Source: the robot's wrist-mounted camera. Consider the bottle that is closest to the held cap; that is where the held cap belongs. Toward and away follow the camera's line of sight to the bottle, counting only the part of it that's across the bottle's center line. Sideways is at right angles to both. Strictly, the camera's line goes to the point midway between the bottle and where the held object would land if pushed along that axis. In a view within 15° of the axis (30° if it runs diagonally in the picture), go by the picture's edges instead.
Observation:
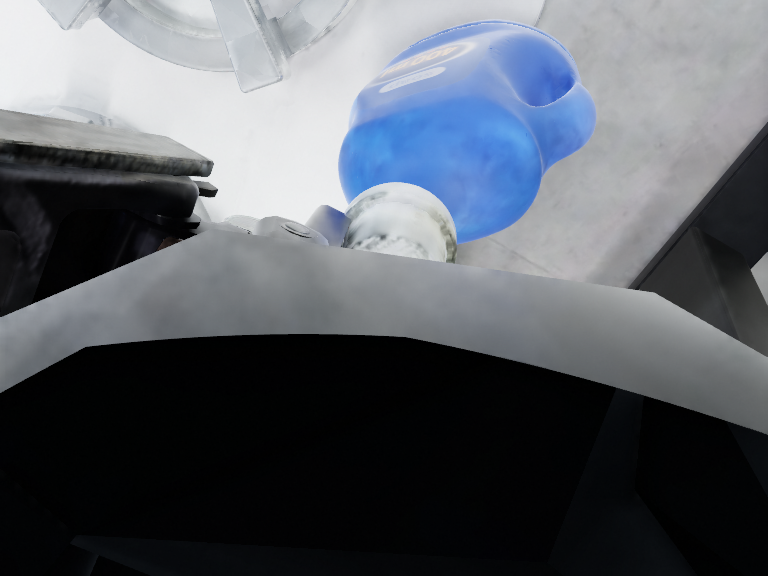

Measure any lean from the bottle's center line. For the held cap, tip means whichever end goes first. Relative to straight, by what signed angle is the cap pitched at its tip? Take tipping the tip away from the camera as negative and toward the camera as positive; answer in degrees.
-8°
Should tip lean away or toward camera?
toward
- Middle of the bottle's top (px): (433,199)
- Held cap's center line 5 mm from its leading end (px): (395,247)
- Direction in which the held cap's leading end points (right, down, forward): [0.08, -0.40, 0.91]
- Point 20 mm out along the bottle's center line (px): (418,233)
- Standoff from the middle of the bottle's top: 25.1 mm
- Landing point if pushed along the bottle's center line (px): (418,195)
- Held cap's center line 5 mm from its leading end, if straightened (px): (392,249)
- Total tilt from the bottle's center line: 9°
